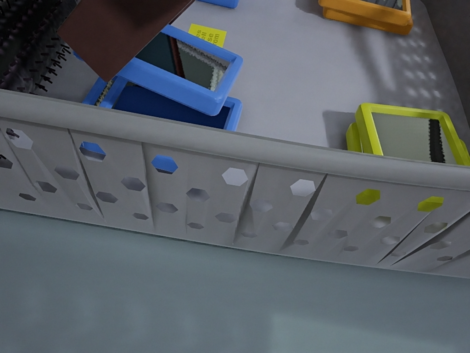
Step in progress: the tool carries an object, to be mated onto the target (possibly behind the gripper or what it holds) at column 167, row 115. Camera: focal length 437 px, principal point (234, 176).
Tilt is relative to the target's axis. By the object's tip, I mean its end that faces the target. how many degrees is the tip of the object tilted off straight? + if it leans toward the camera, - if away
+9°
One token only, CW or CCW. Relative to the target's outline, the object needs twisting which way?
CCW
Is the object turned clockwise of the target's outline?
Yes.
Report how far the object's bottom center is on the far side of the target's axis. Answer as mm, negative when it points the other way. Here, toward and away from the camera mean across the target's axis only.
11
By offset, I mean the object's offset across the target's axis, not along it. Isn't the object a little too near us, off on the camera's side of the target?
No
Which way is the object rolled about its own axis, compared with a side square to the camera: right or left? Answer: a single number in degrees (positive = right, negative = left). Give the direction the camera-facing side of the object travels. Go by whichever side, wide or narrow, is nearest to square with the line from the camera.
-13
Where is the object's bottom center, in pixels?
(163, 65)
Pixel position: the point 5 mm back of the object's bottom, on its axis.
(167, 53)
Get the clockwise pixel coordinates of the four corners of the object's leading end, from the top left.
(68, 56), (120, 20), (239, 72), (215, 119)
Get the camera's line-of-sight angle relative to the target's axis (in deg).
47 deg
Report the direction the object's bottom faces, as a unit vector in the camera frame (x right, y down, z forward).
[-0.34, 0.73, 0.60]
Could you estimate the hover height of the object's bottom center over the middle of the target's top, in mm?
15 mm
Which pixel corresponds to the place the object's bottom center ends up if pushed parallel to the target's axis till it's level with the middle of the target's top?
(163, 97)
